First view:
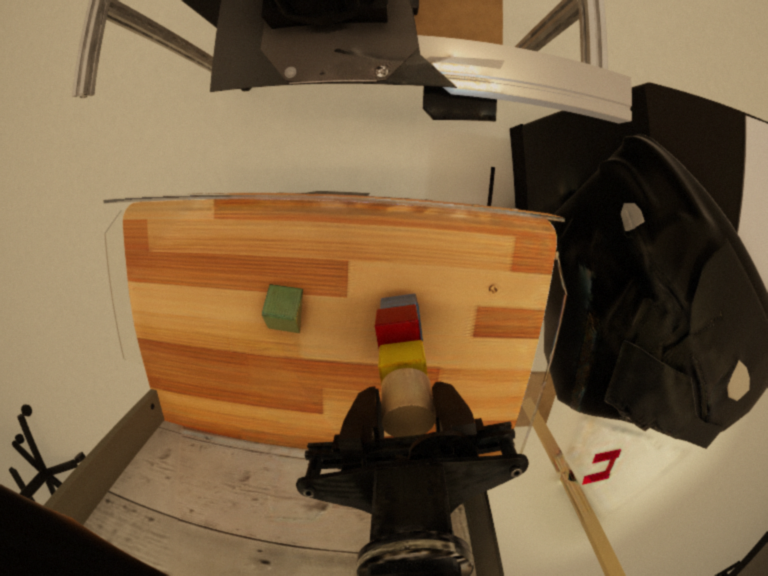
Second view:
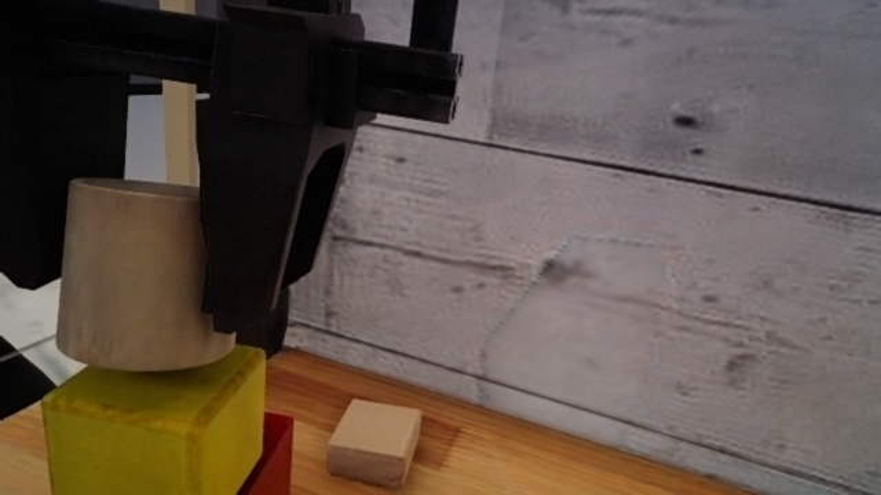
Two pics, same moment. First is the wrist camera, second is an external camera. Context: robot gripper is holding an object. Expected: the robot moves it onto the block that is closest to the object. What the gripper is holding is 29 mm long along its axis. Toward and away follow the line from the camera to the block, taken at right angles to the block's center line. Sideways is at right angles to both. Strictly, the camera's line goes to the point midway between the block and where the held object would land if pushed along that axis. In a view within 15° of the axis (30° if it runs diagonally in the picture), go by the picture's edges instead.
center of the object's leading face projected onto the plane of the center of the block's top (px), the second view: (152, 374)
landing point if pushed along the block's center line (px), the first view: (405, 379)
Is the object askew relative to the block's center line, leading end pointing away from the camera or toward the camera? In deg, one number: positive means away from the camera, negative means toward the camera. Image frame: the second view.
-10
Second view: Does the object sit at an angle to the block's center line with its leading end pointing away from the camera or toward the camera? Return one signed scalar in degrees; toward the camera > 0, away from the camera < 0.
10
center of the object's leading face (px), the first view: (406, 385)
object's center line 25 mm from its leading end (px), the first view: (408, 417)
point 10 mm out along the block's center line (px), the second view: (162, 321)
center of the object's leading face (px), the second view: (150, 343)
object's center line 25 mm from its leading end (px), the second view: (165, 210)
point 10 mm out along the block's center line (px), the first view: (405, 392)
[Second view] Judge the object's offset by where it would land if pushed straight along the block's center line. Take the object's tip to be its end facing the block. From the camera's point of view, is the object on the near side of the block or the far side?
The near side.
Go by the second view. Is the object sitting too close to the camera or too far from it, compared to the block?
Too close
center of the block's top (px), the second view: (164, 367)
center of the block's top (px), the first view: (405, 383)
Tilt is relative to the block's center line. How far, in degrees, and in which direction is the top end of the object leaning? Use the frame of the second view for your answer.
8° to the right
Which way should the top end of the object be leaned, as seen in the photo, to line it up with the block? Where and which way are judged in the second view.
Left
